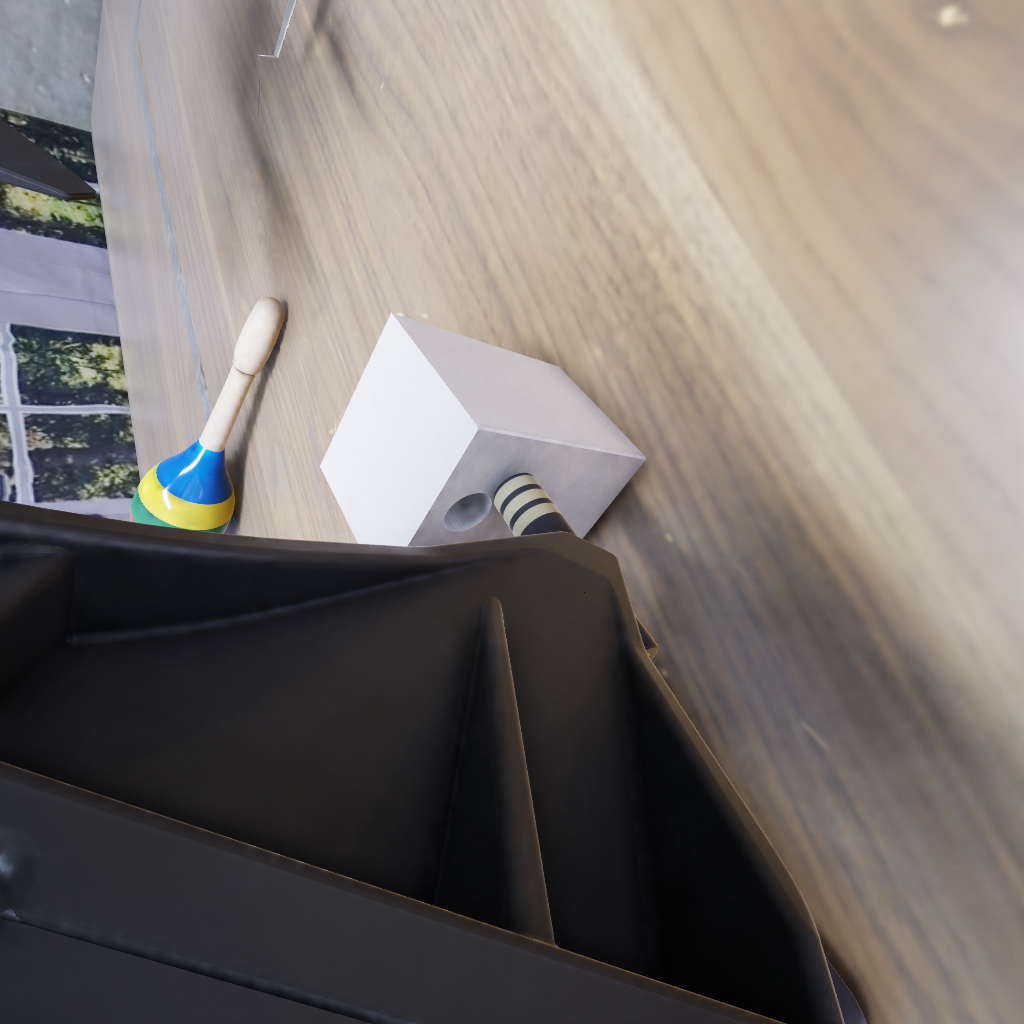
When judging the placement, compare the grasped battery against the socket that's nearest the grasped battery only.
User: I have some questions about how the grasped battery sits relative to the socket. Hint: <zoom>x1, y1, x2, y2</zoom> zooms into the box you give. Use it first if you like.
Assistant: <zoom>360, 330, 600, 570</zoom>
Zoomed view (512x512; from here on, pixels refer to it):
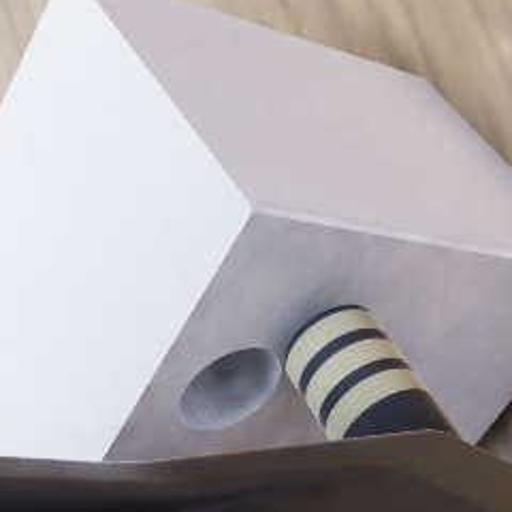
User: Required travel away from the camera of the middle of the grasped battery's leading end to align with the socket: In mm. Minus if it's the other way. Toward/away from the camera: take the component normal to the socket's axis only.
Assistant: 0
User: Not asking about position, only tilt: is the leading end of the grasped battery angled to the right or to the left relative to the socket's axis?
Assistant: Right
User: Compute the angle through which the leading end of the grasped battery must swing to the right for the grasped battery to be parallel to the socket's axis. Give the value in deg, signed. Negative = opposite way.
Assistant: -2
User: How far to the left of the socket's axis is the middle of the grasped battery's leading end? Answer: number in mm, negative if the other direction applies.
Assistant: -11
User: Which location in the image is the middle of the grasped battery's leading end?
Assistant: (322, 334)
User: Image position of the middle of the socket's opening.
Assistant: (230, 390)
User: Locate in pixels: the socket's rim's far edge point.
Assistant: (250, 414)
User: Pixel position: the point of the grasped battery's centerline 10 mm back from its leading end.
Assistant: (372, 406)
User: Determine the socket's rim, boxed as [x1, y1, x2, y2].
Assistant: [179, 348, 281, 430]
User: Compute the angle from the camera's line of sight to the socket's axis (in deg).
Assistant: 56 degrees
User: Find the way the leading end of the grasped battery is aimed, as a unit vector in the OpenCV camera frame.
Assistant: [-0.47, -0.70, 0.54]
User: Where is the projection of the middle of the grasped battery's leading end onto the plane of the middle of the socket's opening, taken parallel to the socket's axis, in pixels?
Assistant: (317, 326)
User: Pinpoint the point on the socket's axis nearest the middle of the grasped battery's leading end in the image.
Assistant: (235, 397)
